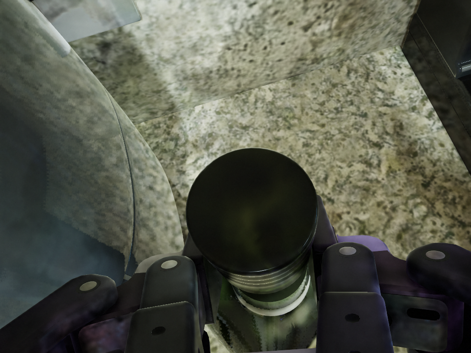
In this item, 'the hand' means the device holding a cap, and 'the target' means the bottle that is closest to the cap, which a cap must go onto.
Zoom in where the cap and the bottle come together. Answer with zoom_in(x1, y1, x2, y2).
zoom_in(190, 180, 360, 350)
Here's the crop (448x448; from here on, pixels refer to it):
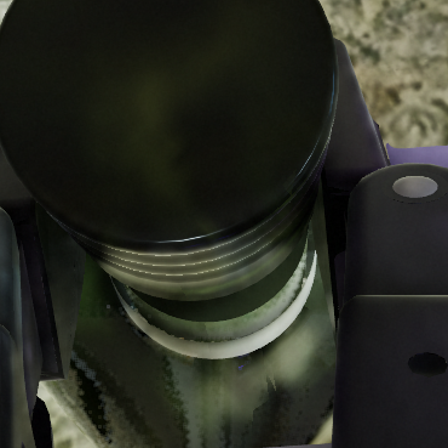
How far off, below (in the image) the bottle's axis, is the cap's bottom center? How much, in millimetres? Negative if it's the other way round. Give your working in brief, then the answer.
Bottom at (187,166), bottle at (204,215)
Gap along the axis ≈ 20.1 mm
Pushed straight on, it lands at (195,202)
Its miss has a component of 13.2 px up in the image
Scale that way ≈ 7.54 px/mm
Offset = 13.2 / 7.54 = 1.8 mm
So: -1.8
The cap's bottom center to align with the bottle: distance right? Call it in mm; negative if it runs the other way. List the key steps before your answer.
Bottom at (187,166), bottle at (204,215)
Gap along the axis ≈ 20.1 mm
Pushed straight on, it lands at (195,202)
Its miss has a component of 8.2 px left
Scale that way ≈ 7.55 px/mm
Offset = 8.2 / 7.55 = 1.1 mm
So: 1.1
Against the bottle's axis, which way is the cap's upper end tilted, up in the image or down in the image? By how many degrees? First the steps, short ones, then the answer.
Bottom at (187,166)
30 mm back along its center line: (166,95)
If it were straight, that would be at (169,88)
The difference has a component of 7.1 px down in the image
At about 10.36 px/mm, that's 7.1 / 10.36 = 0.7 mm
Its upper end leans asin(0.7 / 30) = 1° that way, so its bottom points up in the image
So: 1 degree down
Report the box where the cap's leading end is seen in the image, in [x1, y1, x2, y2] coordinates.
[59, 42, 319, 299]
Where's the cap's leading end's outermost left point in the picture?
(58,169)
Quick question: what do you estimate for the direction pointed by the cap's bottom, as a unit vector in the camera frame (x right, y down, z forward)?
[0.12, 0.36, 0.93]
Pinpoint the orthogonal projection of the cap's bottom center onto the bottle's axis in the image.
(197,180)
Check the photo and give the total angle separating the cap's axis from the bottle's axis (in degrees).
1
